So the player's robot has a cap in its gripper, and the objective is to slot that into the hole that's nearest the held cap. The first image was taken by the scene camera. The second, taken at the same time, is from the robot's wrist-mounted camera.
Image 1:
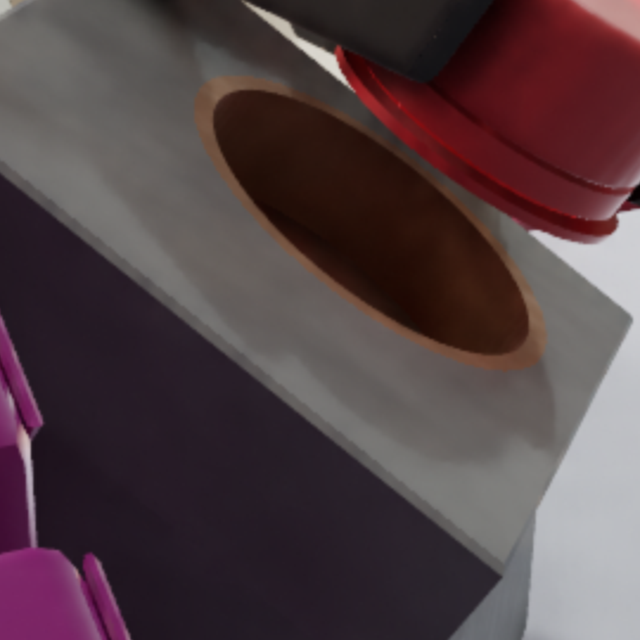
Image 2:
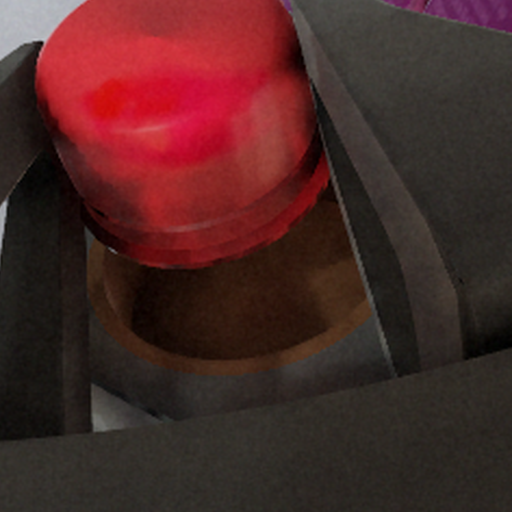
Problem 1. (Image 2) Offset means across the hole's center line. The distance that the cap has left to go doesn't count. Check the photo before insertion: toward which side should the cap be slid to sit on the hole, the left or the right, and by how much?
The right, 2 mm
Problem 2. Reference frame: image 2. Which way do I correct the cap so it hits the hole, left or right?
right
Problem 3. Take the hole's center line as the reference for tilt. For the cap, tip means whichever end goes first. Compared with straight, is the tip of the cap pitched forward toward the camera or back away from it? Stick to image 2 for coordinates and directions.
The tip is pitched back away from the camera.
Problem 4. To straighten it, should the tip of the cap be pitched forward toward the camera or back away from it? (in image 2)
The tip should be pitched forward toward the camera.
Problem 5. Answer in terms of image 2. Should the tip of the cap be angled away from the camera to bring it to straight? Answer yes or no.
no
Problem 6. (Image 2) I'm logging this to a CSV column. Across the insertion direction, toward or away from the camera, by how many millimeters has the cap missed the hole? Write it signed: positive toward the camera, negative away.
-2
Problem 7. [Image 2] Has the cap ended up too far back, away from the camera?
Yes
